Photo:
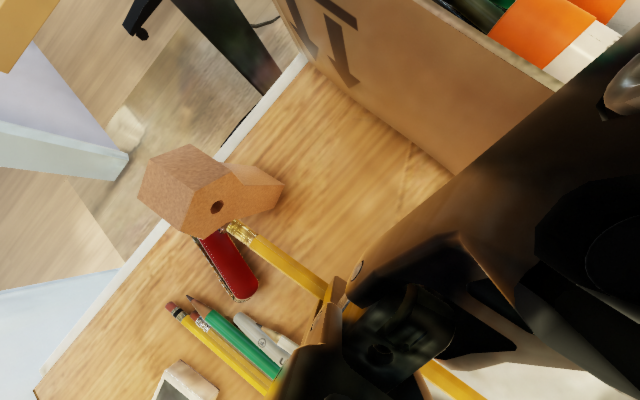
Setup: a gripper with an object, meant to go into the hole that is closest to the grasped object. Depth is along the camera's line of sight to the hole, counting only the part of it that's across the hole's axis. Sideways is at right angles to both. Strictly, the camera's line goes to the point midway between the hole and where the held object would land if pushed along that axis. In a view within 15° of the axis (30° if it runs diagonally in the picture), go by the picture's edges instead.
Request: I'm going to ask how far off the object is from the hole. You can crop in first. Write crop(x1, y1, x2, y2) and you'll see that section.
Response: crop(170, 160, 300, 290)
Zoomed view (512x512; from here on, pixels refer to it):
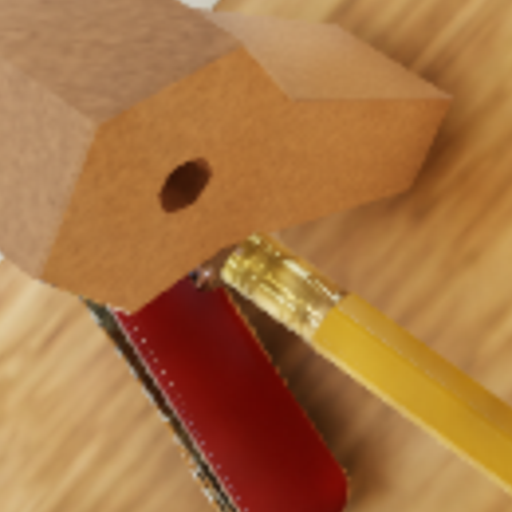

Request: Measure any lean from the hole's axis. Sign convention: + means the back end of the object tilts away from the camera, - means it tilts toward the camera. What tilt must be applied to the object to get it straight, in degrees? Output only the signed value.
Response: -6

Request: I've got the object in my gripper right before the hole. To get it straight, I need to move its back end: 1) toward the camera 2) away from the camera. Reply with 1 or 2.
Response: 1

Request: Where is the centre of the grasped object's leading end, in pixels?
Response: (244, 255)

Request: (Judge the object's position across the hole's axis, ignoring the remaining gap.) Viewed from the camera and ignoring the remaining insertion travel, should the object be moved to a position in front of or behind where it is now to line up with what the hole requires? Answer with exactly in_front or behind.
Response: behind

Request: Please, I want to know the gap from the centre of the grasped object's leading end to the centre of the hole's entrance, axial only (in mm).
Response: 16.1

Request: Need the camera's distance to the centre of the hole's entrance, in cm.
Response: 13.1 cm

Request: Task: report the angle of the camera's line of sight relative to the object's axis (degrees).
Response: 68

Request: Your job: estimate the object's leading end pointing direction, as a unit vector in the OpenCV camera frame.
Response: [-0.82, -0.55, 0.15]

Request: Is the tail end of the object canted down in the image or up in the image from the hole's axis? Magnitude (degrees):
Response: 0 degrees

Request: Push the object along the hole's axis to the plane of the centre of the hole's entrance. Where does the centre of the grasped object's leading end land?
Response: (147, 184)

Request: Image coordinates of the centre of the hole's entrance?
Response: (185, 185)
